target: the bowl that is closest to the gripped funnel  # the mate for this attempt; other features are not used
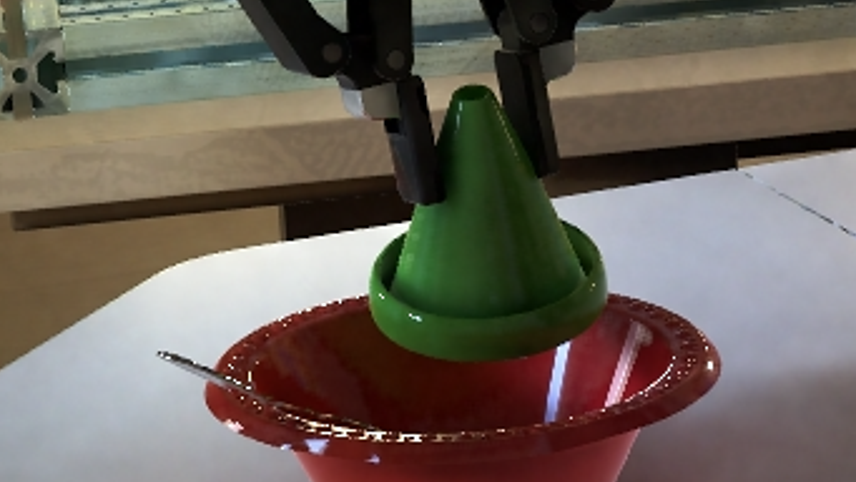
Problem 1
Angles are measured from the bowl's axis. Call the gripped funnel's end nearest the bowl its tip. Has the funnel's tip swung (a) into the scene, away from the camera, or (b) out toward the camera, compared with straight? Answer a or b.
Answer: a
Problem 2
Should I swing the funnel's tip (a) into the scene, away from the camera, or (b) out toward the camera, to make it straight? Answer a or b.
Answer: b
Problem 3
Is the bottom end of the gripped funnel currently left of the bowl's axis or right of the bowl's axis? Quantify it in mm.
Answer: 9.2 mm right
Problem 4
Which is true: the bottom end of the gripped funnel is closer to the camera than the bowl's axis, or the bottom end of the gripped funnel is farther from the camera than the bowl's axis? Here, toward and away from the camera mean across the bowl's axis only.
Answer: farther
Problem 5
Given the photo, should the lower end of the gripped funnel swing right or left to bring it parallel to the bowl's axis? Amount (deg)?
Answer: 1 degree left
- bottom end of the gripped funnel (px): (489, 301)
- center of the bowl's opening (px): (461, 357)
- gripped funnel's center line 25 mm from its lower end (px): (484, 228)
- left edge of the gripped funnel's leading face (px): (370, 309)
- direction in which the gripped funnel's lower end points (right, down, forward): [0.07, 0.88, 0.48]
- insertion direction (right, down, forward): [0.06, 0.96, 0.26]
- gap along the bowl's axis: 12.0 mm
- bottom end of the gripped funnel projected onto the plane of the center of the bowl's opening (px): (491, 340)
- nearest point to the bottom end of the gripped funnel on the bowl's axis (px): (458, 317)
